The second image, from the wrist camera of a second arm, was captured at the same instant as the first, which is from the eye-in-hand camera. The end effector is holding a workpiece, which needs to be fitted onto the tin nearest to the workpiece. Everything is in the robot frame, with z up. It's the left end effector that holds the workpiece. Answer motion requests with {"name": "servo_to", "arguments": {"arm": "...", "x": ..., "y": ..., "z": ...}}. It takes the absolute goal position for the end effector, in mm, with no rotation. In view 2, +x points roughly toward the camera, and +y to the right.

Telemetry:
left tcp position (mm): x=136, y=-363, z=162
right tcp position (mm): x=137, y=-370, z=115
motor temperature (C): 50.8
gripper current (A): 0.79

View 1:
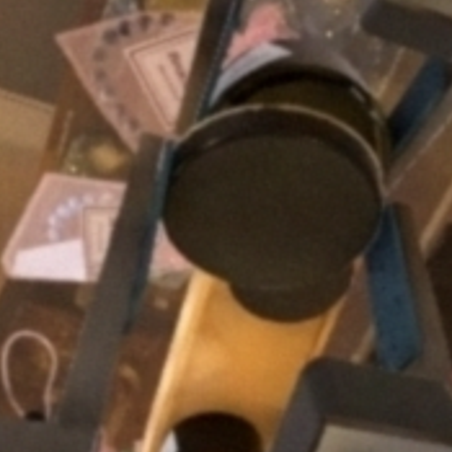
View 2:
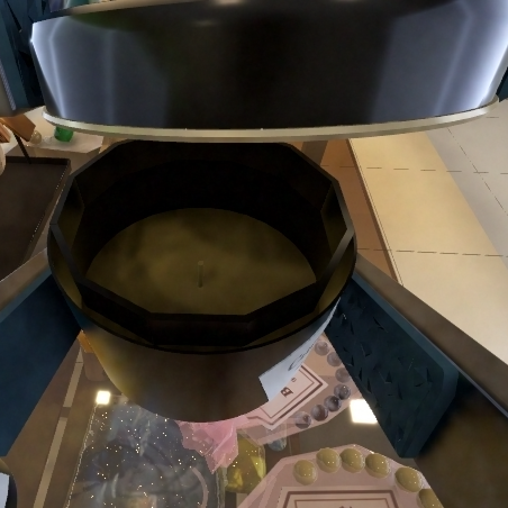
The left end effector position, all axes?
x=136, y=-363, z=162
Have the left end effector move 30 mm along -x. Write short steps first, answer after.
Now at x=136, y=-363, z=162
Move by x=-30, y=0, z=0
x: 136 - 30 = 106
y: -363 + 0 = -363
z: 162 + 0 = 162
Final answer: {"name": "servo_to", "arguments": {"arm": "left", "x": 106, "y": -363, "z": 162}}
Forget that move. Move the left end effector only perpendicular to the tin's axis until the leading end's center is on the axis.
{"name": "servo_to", "arguments": {"arm": "left", "x": 144, "y": -370, "z": 162}}
